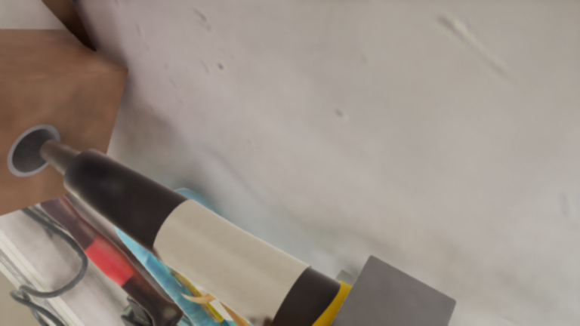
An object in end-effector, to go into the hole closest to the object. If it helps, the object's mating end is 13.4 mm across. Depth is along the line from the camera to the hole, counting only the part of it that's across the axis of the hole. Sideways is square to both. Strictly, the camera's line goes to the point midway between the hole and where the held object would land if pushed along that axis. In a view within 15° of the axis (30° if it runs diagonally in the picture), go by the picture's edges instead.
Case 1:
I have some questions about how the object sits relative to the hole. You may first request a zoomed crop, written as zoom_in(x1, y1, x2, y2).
zoom_in(0, 30, 230, 260)
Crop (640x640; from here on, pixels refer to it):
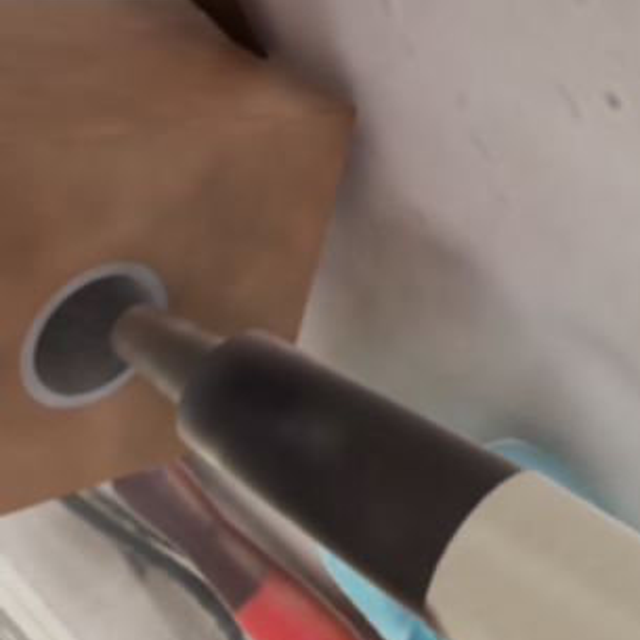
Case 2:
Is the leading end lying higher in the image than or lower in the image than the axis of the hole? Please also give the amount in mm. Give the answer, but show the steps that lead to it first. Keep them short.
Leading end at [135, 329], hole at [96, 335]
Gap along the axis ≈ 4.8 mm
Pushed straight in, it lands at [102, 306]
Its miss has a component of 27.4 px up in the image
Scale that way ≈ 10.21 px/mm
Offset = 27.4 / 10.21 = 2.7 mm
So: 2.7 mm higher
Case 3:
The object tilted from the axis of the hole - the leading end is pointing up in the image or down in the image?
down
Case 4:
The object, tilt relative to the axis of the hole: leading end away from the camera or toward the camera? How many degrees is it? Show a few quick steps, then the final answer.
If it were straight, the object would be seen about 51° from end-on
It's seen about 53° from end-on
Its back end leans 53 - 51 = 2° away from the camera, so its leading end points toward the camera
So: 2 degrees toward
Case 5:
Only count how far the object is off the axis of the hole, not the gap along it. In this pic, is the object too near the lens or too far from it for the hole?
Too near
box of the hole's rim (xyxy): [33, 274, 155, 395]
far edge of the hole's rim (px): [134, 361]
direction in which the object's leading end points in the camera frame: [-0.84, -0.46, 0.27]
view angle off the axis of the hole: 51 degrees
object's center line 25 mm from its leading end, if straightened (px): [314, 456]
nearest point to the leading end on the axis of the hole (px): [128, 358]
